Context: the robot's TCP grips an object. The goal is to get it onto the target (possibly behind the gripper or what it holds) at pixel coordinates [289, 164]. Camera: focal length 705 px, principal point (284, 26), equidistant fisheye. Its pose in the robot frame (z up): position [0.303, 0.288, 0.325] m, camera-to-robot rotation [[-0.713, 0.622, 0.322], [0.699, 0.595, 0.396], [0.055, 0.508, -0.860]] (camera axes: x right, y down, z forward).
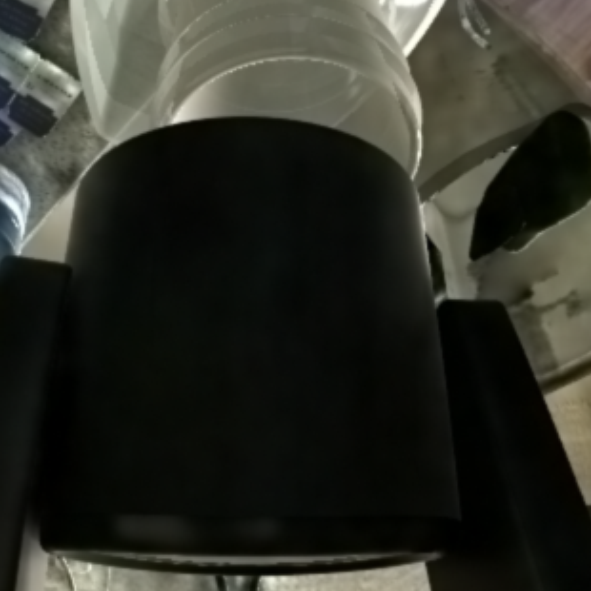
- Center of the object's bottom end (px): (247, 221)
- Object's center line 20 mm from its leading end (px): (246, 378)
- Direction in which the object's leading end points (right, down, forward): [-0.02, -0.68, 0.73]
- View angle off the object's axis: 59°
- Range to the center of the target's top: 9.0 cm
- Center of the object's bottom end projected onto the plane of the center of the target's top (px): (246, 180)
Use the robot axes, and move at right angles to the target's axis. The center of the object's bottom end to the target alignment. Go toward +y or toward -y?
+y
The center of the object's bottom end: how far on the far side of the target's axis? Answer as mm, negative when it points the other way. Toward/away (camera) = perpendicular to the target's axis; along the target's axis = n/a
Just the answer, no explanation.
2.5
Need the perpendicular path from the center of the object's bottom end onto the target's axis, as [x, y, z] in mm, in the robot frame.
[-5.8, 2.0, 0.0]
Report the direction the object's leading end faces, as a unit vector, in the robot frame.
[-0.17, -0.13, -0.98]
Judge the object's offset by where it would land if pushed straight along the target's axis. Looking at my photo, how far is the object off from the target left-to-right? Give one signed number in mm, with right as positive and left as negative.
-5.6 mm
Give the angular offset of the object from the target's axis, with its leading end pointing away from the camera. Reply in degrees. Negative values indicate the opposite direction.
-12
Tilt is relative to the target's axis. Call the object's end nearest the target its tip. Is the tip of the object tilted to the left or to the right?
The tip is tilted to the right.
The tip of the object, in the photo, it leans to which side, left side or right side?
right
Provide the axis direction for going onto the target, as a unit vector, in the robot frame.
[0.00, 0.00, -1.00]
